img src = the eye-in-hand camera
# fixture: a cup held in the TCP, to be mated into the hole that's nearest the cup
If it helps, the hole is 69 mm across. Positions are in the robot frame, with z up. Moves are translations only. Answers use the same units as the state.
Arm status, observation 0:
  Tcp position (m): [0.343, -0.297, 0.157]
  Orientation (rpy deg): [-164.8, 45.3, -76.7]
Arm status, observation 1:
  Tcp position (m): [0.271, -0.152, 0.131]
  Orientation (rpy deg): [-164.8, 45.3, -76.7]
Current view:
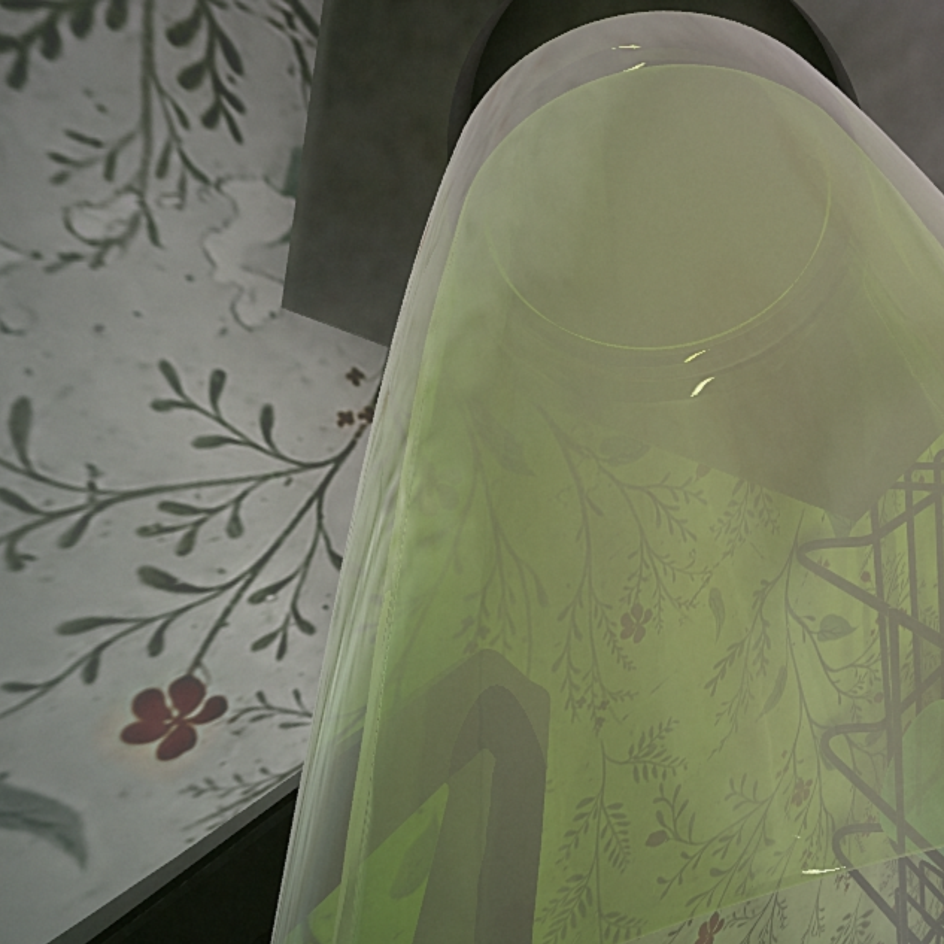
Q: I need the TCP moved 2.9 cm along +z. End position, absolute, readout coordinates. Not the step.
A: [0.271, -0.152, 0.160]
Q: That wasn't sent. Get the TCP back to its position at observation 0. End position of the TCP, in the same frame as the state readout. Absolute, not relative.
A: [0.343, -0.297, 0.157]
